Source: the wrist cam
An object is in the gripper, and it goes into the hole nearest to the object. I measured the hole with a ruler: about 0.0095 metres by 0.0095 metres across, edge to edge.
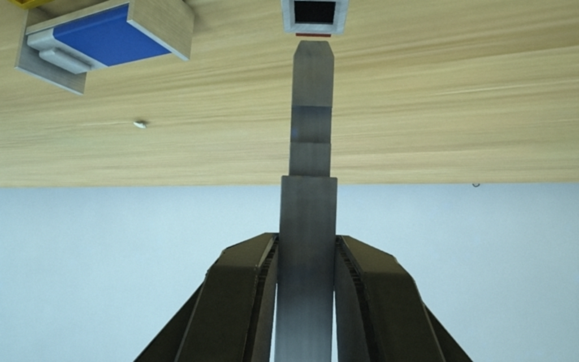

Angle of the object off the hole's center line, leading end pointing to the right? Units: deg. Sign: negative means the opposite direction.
-1
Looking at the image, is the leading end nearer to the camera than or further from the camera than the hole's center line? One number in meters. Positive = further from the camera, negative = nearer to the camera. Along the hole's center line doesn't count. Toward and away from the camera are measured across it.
0.0000
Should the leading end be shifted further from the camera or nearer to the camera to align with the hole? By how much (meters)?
0.0000 m
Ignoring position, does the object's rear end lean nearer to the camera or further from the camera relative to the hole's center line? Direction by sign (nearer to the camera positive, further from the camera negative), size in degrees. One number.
-8
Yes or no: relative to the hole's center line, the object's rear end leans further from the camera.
yes
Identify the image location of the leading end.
(313, 45)
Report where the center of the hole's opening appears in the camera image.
(314, 16)
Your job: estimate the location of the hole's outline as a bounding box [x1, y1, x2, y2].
[291, 1, 338, 29]
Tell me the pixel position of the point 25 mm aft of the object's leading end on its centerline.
(309, 154)
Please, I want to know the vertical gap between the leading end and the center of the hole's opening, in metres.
0.0073
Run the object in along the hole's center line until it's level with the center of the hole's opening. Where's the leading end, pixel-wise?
(315, 16)
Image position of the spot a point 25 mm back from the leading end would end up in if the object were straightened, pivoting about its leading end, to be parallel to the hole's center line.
(308, 151)
